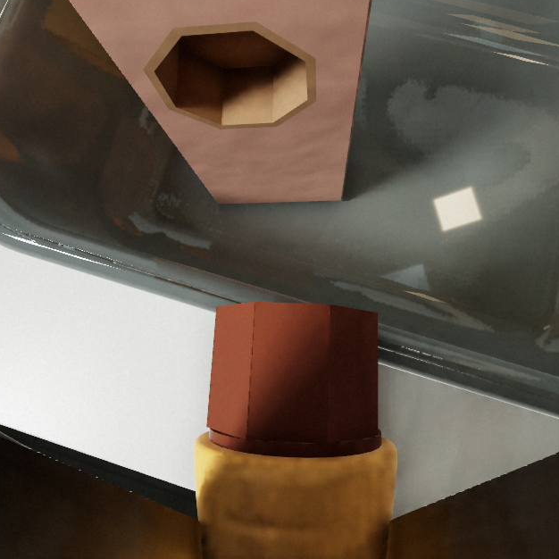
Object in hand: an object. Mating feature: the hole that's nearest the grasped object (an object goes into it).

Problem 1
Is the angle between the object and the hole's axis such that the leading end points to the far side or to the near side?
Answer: far side
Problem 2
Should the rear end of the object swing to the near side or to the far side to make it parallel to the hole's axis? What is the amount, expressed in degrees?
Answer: 2° to the far side
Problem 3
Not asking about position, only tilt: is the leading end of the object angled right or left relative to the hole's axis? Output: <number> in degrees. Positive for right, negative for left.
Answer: 1
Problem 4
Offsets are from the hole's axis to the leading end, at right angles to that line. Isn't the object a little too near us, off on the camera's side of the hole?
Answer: Yes
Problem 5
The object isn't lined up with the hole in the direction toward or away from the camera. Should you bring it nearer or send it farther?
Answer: Farther
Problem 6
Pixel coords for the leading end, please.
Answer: [297, 311]
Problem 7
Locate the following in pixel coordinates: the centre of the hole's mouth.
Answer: [234, 86]
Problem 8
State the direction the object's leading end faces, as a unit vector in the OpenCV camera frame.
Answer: [0.02, -0.98, 0.21]
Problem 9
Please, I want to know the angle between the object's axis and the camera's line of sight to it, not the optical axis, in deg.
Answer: 83
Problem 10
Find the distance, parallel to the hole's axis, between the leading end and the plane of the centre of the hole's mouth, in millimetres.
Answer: 49.2 mm
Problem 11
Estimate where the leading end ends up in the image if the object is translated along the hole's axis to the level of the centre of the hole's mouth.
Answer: [296, 84]
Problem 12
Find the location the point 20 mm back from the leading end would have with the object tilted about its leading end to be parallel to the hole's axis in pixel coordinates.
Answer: [297, 417]
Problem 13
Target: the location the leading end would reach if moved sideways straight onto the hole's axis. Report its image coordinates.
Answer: [228, 311]
